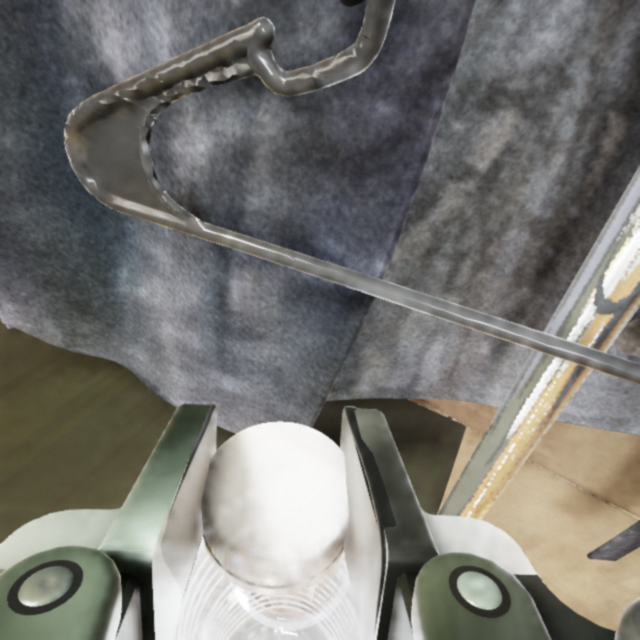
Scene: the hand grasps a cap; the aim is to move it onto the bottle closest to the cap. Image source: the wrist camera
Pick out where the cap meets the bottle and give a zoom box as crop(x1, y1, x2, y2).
crop(200, 380, 460, 640)
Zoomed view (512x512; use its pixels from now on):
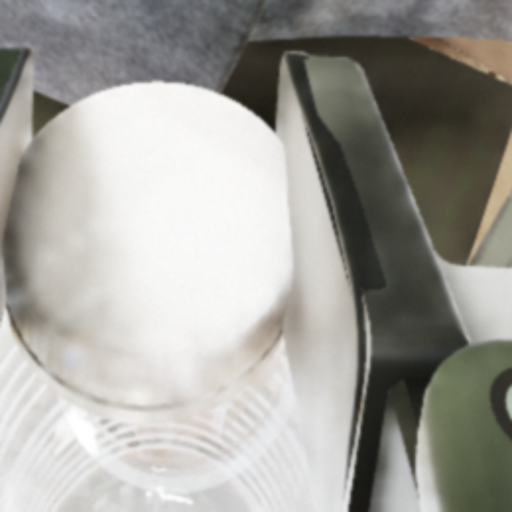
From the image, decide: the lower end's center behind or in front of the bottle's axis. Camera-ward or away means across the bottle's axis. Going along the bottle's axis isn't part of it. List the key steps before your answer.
Lower end at [153, 266], bottle at [184, 301]
Gap along the axis ≈ 12.9 mm
Pushed straight on, it lands at [151, 319]
Its miss has a component of 20.4 px toward the viewer
Scale that way ≈ 9.5 px/mm
Offset = 20.4 / 9.5 = 2.1 mm
So: in front
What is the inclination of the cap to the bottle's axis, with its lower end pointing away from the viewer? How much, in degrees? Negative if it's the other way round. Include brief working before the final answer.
Lower end at [153, 266]
10 mm back along its center line: [156, 207]
If it were straight, that would be at [155, 216]
The difference has a component of 9.0 px away from the viewer
At about 10.47 px/mm, that's 9.0 / 10.47 = 0.9 mm
Its tail end leans asin(0.9 / 10) = 5° that way, so its lower end points toward the viewer
So: -5
